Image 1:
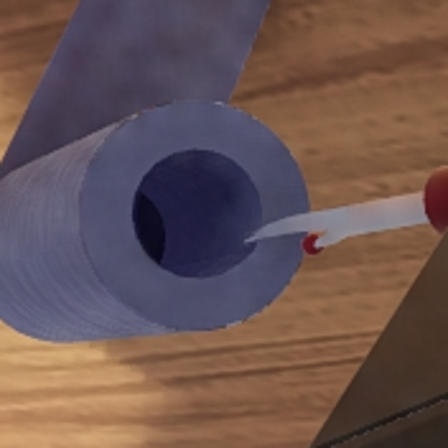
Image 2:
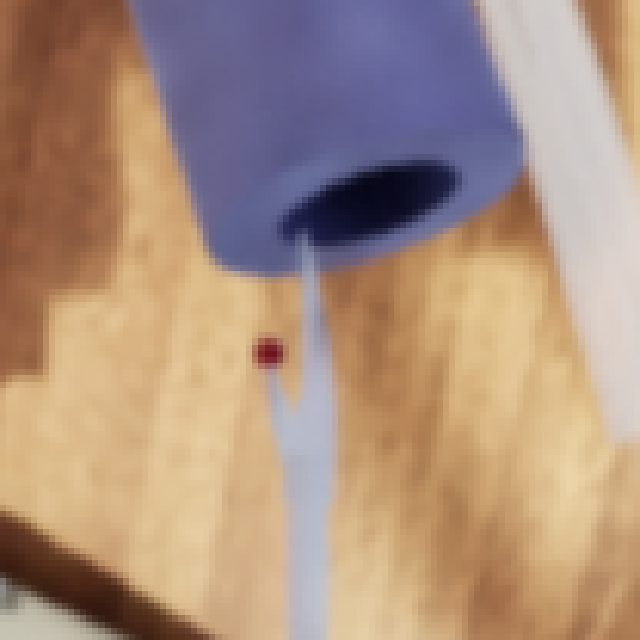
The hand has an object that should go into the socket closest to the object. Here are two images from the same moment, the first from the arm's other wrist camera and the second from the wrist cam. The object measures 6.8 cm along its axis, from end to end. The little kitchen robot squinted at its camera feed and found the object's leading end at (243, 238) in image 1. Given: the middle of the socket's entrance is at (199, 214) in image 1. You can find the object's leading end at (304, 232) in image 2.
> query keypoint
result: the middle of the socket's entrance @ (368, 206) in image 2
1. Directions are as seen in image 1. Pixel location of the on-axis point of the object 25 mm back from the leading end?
(421, 206)

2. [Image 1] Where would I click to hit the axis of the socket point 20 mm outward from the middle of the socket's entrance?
(268, 196)

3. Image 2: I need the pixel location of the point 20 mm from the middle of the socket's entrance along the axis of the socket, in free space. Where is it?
(467, 510)

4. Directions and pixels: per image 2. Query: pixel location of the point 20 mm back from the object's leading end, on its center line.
(310, 559)

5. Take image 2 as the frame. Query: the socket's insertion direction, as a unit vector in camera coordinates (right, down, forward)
[-0.26, -0.95, 0.19]

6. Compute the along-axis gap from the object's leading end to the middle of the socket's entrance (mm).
0.7 mm

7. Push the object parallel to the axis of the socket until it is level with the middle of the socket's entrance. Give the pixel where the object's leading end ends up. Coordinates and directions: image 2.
(301, 221)

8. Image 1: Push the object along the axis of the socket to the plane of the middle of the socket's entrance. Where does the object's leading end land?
(241, 239)

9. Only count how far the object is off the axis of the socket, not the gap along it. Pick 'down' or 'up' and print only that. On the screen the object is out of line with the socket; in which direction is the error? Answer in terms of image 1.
down

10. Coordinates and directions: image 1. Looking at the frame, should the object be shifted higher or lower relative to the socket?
Higher

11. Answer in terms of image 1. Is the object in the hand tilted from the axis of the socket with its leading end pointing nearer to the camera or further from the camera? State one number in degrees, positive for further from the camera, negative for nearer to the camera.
-18

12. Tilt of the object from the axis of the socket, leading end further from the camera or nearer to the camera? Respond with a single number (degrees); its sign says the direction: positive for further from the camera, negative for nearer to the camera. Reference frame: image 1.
-18

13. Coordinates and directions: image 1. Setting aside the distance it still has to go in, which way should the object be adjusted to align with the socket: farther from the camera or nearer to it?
Nearer

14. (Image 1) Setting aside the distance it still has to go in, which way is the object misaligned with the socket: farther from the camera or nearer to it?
Farther

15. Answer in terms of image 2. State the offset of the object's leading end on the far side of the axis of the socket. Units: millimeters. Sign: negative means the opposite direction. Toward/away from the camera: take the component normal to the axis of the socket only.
-1.1
